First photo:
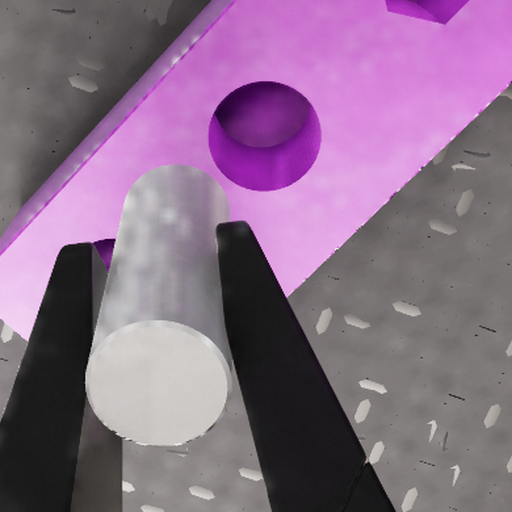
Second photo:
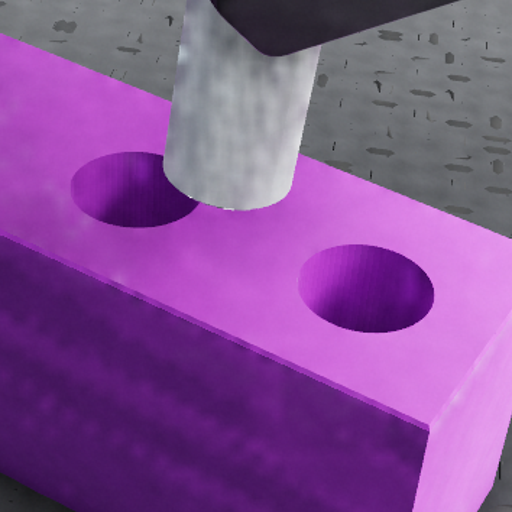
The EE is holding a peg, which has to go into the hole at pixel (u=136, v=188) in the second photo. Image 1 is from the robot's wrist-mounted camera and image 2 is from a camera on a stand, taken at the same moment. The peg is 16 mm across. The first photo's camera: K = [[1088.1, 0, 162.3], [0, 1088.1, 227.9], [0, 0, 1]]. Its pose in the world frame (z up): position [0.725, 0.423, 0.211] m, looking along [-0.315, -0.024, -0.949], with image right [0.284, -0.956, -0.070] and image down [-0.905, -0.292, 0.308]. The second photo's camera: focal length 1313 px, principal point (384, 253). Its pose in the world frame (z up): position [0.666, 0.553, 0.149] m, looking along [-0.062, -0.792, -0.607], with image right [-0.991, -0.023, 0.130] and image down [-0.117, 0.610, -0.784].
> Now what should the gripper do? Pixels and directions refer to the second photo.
Swing the peg's rear end 5 degrees left, pivoting on its leading end. Move the peg 11.5 mm left and 11.2 mm away from the camera. Then guide it straight in.
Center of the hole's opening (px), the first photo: (264, 137)
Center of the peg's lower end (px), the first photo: (176, 213)
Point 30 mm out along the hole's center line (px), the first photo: (268, 190)
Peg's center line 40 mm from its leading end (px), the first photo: (162, 346)
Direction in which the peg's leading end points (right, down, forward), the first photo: [0.05, -0.40, 0.92]
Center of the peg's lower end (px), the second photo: (227, 175)
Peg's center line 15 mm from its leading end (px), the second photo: (246, 69)
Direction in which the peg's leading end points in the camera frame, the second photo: [-0.22, 0.80, 0.56]
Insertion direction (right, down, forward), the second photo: [-0.13, 0.78, 0.61]
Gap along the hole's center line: 10.7 mm
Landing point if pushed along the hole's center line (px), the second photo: (222, 243)
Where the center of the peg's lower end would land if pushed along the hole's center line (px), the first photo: (180, 193)

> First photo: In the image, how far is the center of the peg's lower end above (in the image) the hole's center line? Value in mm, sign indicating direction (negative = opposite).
-9.4
